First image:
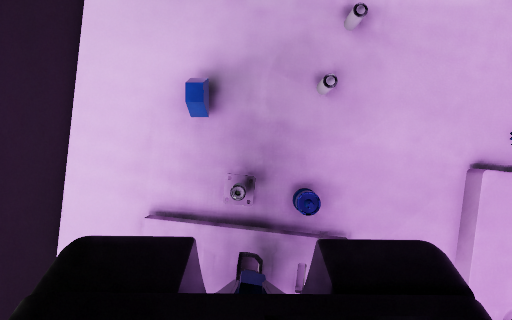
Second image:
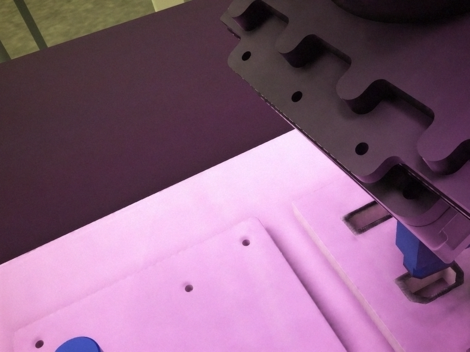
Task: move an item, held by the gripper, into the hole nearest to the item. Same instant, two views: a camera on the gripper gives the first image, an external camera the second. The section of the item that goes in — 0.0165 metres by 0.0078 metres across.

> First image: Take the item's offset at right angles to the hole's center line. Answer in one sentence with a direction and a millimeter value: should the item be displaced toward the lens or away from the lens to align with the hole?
It should be displaced 2.0 mm toward the lens.
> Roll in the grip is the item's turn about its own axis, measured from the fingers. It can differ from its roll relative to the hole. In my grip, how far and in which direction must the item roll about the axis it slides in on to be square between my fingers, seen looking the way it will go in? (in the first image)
9.5° counterclockwise
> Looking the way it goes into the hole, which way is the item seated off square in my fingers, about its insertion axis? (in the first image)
Clockwise
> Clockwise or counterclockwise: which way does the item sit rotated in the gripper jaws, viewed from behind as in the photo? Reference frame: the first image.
Clockwise
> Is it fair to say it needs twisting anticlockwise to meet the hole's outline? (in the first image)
Yes
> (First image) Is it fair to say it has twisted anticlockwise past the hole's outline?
No
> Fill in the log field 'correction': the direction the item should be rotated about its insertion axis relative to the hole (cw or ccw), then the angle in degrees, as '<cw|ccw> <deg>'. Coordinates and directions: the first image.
ccw 3.7
